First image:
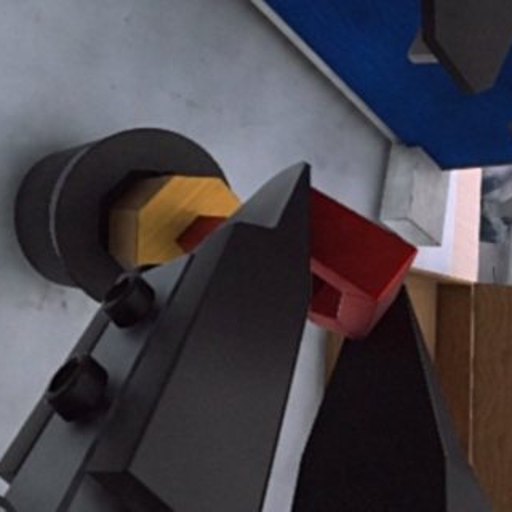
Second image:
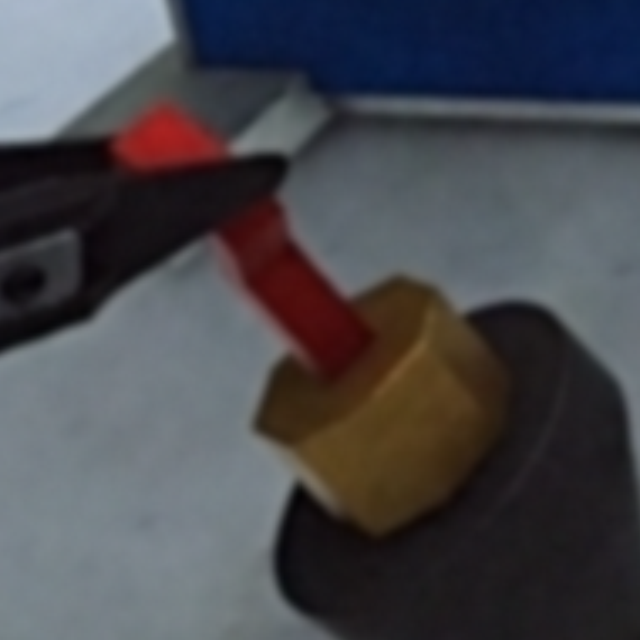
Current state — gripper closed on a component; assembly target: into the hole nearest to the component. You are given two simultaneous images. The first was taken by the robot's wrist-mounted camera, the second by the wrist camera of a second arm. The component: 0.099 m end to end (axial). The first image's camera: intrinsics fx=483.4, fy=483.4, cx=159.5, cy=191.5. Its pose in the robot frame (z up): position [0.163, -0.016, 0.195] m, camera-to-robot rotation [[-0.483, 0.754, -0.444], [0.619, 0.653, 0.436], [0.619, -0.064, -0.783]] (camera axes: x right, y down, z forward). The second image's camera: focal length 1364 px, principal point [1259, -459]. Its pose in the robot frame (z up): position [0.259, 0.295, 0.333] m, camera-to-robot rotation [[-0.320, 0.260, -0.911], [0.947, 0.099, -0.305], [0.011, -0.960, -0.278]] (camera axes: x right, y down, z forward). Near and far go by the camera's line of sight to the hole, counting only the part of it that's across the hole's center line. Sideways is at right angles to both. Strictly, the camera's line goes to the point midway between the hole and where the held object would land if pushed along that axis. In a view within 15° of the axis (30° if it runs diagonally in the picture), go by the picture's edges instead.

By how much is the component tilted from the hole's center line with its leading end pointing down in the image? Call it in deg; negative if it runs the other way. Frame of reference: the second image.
3.9
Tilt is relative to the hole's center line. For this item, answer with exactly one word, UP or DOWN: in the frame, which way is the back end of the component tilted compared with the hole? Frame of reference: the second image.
UP
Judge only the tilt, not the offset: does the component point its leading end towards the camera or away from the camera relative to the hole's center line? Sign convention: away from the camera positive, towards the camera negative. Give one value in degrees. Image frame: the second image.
-0.8
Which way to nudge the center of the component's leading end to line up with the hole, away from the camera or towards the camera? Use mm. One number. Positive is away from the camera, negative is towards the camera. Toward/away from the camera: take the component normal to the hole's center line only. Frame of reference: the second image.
4
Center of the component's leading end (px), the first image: [158, 231]
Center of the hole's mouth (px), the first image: [150, 221]
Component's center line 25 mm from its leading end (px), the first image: [187, 236]
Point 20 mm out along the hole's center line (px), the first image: [168, 228]
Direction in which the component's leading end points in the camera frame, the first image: [-0.33, 0.02, 0.94]
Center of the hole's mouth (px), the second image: [424, 443]
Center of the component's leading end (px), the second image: [428, 445]
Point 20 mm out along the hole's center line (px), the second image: [367, 393]
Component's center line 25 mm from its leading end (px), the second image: [362, 373]
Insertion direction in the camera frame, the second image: [0.30, 0.83, 0.48]
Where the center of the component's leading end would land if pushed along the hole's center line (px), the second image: [433, 449]
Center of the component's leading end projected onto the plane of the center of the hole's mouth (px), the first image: [156, 230]
